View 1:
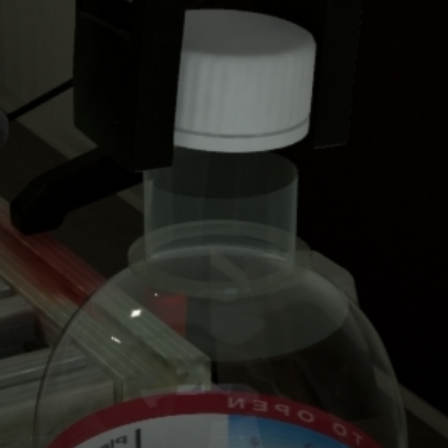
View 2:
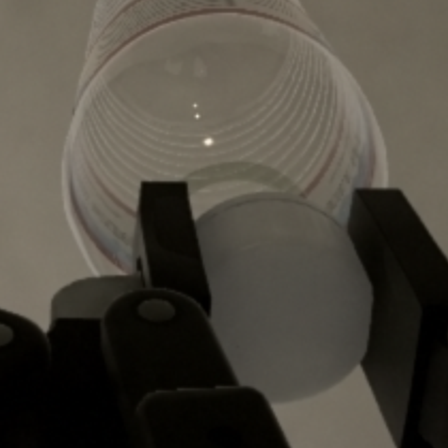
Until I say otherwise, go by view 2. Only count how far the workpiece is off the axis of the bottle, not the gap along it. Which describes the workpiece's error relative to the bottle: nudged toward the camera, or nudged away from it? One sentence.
It's nudged toward the camera.
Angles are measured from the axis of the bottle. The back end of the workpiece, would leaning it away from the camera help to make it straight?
No
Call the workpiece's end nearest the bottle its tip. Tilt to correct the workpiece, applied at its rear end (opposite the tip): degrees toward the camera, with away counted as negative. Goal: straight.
3°
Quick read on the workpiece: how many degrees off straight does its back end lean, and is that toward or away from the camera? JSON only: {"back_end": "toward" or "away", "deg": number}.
{"back_end": "away", "deg": 3}
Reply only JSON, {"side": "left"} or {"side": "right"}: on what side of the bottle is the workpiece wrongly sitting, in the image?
{"side": "right"}
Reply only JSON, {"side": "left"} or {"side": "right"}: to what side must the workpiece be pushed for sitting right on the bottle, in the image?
{"side": "left"}
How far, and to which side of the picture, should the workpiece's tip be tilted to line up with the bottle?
2° to the right
